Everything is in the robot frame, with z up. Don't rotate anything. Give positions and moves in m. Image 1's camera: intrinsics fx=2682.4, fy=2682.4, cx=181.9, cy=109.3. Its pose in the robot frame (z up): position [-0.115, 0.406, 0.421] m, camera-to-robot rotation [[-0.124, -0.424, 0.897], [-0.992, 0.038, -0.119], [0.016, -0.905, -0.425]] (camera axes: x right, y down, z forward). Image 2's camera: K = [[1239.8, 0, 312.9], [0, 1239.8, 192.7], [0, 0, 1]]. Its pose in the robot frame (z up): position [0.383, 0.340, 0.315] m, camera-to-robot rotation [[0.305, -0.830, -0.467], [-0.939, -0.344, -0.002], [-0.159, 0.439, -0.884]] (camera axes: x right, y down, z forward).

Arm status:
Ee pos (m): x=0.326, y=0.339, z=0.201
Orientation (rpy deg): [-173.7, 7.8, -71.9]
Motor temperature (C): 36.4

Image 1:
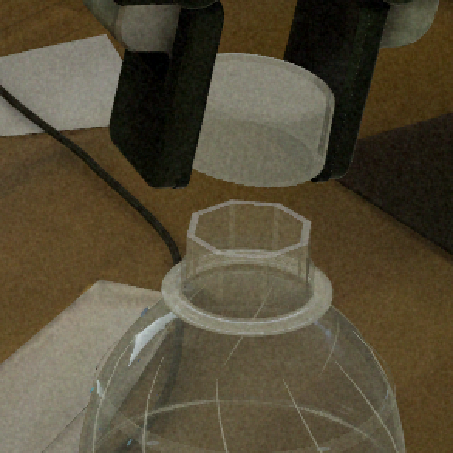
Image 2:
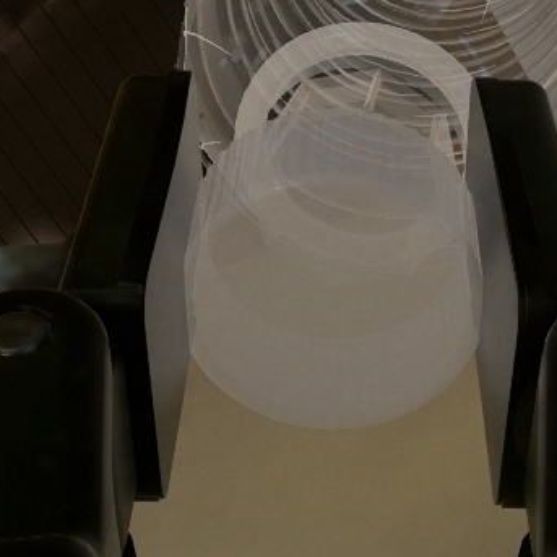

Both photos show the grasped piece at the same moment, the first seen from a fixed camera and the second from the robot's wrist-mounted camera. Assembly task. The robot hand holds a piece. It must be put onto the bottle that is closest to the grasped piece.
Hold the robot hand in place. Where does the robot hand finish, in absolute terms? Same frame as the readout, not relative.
x=0.326, y=0.339, z=0.201

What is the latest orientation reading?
[-173.7, 7.8, -71.9]
